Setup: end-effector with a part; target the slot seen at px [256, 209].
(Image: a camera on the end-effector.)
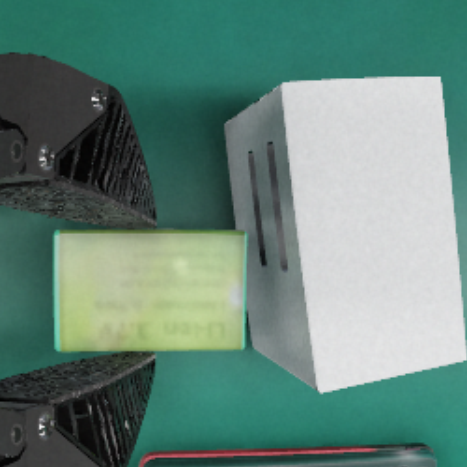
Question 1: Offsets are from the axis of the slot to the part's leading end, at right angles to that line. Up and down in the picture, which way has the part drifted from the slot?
Down
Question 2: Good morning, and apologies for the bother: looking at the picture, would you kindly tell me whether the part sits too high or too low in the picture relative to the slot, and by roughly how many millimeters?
Too low, by 23.6 mm
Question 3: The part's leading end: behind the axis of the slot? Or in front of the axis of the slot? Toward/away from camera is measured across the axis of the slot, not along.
in front
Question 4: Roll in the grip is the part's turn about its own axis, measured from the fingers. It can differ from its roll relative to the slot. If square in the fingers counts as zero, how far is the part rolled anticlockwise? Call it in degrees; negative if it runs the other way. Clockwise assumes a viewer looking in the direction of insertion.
-5
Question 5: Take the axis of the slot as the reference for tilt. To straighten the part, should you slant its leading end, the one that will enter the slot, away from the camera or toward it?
away
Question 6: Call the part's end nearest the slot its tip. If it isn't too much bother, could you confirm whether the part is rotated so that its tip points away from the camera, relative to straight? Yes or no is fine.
No
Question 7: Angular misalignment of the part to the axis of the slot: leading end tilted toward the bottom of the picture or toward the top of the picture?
down
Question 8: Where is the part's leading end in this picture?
(245, 290)
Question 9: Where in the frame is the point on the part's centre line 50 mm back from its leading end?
(74, 290)
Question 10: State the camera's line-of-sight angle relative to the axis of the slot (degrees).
76 degrees
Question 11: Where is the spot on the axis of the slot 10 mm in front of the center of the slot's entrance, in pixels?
(225, 213)
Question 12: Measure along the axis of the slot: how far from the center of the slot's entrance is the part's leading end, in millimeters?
10.0 mm
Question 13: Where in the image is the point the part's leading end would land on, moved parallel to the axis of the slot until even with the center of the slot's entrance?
(278, 284)
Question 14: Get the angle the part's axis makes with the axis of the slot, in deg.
12 degrees
